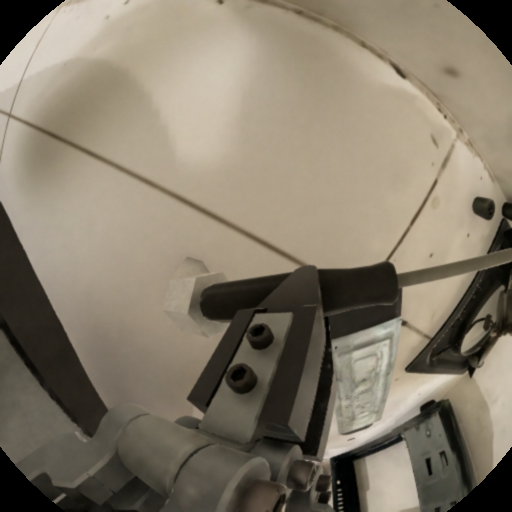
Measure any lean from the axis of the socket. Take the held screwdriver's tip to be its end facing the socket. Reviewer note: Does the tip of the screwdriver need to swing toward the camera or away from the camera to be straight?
The tip needs to swing 14° away from the camera.

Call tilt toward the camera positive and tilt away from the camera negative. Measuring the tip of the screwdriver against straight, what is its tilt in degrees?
+14°

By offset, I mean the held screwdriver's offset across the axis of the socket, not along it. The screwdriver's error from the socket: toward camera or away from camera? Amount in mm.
Toward camera, 9.0 mm.

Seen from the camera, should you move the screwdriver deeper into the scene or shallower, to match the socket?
Deeper

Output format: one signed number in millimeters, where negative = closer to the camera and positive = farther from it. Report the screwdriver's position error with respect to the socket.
-9.0

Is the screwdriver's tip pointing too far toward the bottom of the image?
Yes

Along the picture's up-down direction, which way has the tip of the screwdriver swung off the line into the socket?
Downward
